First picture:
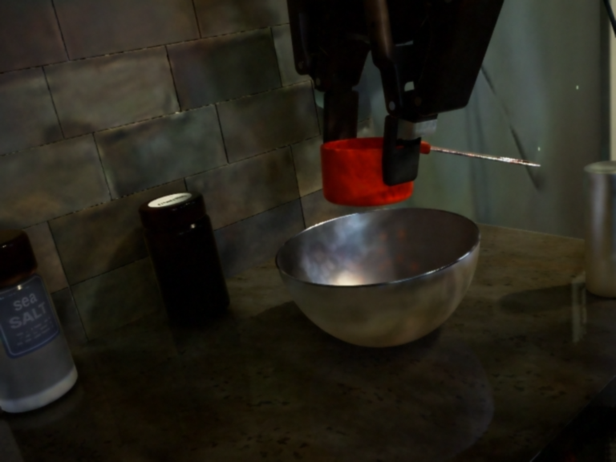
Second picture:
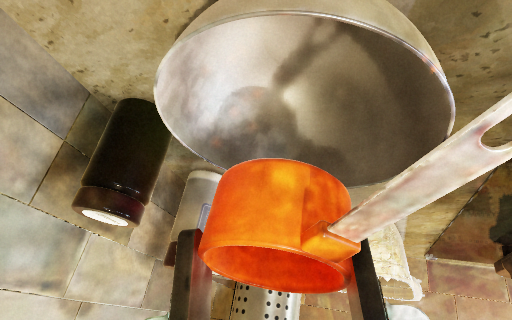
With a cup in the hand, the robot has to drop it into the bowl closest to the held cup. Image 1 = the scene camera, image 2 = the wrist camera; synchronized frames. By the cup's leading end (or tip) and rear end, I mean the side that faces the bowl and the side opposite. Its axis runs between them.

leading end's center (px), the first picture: [367, 197]
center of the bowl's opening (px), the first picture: [374, 241]
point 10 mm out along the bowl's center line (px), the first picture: [372, 225]
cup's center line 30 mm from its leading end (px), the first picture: [366, 146]
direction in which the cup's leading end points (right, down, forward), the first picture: [0.06, 0.96, 0.27]
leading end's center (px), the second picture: [283, 192]
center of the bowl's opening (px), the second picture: [291, 134]
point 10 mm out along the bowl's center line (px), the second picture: [288, 154]
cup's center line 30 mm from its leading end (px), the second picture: [272, 267]
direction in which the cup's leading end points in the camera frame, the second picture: [0.18, -0.81, 0.56]
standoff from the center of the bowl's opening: 27.4 mm
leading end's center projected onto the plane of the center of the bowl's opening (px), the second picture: [291, 134]
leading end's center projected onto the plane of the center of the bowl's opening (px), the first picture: [374, 241]
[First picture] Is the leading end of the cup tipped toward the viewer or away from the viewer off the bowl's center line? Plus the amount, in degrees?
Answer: toward, 4°
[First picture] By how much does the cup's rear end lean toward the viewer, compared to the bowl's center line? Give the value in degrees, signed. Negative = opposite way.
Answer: -4
